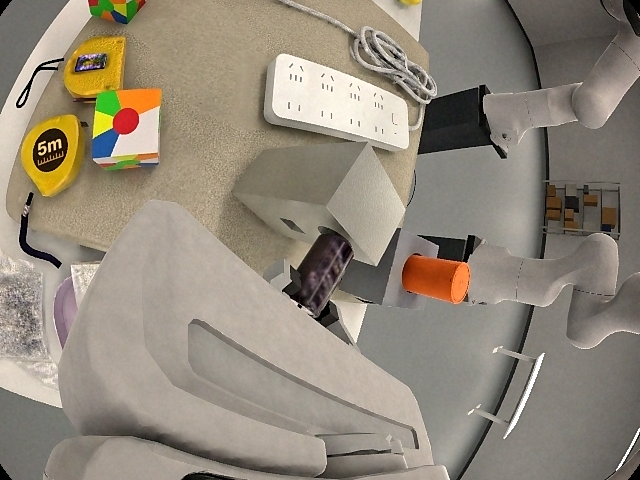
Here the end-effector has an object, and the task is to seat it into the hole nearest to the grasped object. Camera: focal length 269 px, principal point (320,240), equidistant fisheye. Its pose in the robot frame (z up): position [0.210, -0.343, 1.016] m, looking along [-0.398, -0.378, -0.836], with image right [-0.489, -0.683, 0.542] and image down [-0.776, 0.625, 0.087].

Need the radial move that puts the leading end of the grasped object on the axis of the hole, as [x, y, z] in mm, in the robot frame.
[-3.5, -1.1, -13.3]

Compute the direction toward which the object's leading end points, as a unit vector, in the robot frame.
[0.18, -0.97, -0.15]

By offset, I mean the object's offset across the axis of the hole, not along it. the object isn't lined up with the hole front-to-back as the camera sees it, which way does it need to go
back, away from the camera

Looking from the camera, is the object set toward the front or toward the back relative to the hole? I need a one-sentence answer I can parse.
It is set toward the front.

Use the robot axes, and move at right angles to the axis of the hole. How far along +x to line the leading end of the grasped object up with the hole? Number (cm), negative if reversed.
-0.35

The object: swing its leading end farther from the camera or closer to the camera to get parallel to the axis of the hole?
Closer

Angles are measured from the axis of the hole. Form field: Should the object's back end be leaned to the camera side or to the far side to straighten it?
The back end should be leaned 11° to the far side.

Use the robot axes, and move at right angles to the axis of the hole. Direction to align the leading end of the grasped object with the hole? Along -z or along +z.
-z
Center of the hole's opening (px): (334,237)
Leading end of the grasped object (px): (336,245)
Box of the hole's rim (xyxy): [317, 225, 351, 248]
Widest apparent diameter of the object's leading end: 40 px
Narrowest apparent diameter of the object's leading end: 17 px
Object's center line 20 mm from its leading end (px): (322,268)
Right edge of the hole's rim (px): (351,247)
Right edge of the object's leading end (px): (353,255)
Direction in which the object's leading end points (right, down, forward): [0.50, -0.76, 0.42]
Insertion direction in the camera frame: [0.51, -0.82, 0.25]
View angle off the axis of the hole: 74 degrees
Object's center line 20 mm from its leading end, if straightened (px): (321,270)
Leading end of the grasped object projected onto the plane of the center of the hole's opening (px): (342,236)
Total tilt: 11 degrees
